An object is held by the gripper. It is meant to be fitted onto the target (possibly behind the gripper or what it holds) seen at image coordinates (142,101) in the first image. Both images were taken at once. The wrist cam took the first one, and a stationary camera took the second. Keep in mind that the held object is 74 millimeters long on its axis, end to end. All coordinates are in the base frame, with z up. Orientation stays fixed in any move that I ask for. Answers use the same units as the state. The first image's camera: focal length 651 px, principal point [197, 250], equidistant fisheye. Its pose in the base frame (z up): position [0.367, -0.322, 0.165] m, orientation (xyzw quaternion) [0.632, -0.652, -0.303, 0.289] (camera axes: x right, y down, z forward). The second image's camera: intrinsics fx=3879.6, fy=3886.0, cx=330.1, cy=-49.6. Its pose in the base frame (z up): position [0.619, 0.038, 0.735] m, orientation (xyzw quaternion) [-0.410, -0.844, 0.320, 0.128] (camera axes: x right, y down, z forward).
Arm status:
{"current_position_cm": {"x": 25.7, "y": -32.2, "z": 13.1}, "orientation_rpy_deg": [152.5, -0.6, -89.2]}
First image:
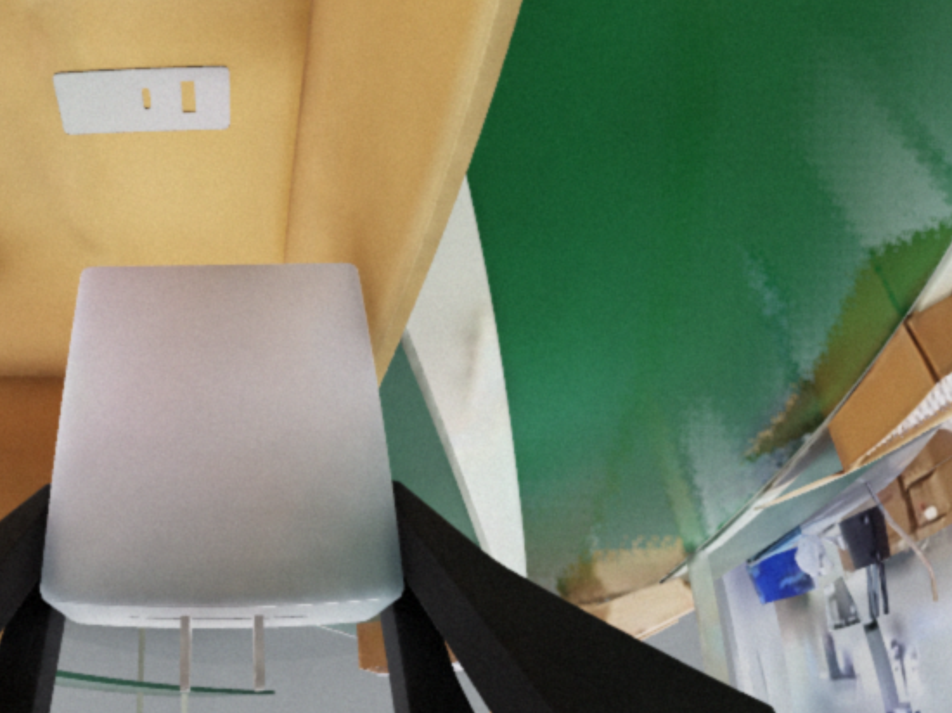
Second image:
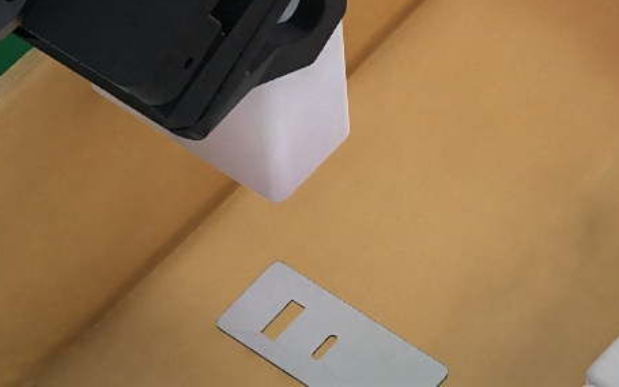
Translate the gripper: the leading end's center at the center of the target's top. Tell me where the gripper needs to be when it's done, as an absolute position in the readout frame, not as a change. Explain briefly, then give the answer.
Now at {"x": 25.7, "y": -32.2, "z": 13.1}
Move by {"x": -0.6, "y": 2.1, "z": -7.7}
x: 25.7 - 0.6 = 25.1
y: -32.2 + 2.1 = -30.1
z: 13.1 - 7.7 = 5.4
So: {"x": 25.1, "y": -30.1, "z": 5.4}
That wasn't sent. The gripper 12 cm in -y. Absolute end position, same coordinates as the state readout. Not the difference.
{"x": 25.7, "y": -44.2, "z": 13.1}
